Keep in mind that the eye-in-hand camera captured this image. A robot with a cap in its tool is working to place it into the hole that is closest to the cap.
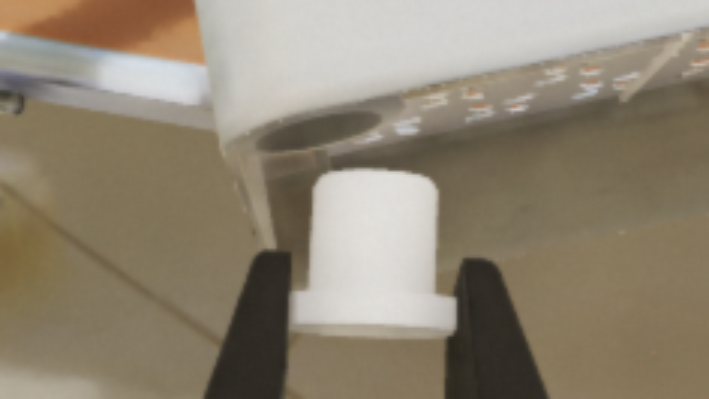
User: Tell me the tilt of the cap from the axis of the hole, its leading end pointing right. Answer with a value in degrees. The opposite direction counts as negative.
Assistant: 15

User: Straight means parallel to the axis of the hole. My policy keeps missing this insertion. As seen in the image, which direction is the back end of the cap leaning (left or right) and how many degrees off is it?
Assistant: Left, 15 degrees

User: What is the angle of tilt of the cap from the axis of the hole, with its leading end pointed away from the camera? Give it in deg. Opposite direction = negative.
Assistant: 1

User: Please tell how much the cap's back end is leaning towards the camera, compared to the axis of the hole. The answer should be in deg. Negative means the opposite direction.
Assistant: 1
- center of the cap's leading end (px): x=376, y=180
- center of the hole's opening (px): x=318, y=131
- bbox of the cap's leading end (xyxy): [314, 168, 437, 191]
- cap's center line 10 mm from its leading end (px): x=372, y=274
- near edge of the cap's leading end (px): x=374, y=168
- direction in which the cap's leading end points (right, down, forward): [0.04, -0.99, 0.15]
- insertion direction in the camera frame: [-0.22, -0.97, 0.13]
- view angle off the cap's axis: 79 deg
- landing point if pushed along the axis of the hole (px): x=362, y=121
